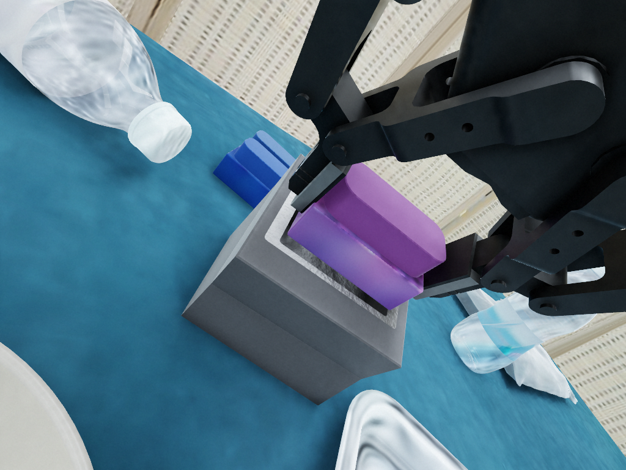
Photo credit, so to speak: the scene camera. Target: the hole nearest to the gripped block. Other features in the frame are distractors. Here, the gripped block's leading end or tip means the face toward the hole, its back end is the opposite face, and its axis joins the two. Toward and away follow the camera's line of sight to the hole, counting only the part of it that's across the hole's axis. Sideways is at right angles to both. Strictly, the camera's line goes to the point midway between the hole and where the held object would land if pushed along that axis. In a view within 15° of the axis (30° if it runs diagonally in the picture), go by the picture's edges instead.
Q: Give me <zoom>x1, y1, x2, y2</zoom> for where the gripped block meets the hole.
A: <zoom>170, 130, 410, 370</zoom>
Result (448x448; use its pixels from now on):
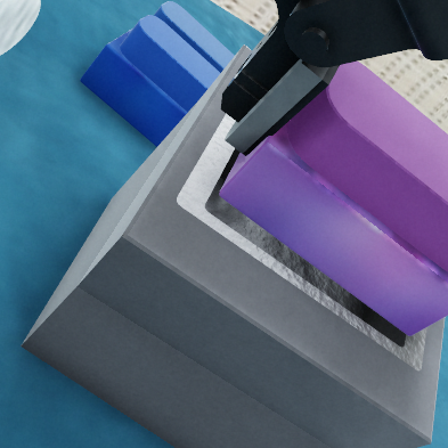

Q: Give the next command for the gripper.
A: Swing the gripped block's back end 4° toward the viewer, pivoting on its leading end. Then guide it straight in.

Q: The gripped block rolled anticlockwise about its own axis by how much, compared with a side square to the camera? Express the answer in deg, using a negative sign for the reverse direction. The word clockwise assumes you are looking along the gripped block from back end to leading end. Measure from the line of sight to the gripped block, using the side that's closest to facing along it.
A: 23
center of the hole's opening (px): [323, 235]
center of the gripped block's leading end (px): [328, 230]
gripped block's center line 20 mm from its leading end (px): [381, 189]
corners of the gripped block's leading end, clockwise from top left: [252, 126], [418, 257], [409, 340], [215, 196]
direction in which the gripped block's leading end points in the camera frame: [-0.57, 0.53, 0.63]
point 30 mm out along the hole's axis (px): [402, 179]
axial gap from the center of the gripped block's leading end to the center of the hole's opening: 2.4 mm
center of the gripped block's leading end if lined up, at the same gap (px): [328, 231]
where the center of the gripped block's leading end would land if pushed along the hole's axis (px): [322, 234]
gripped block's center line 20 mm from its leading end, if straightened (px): [380, 193]
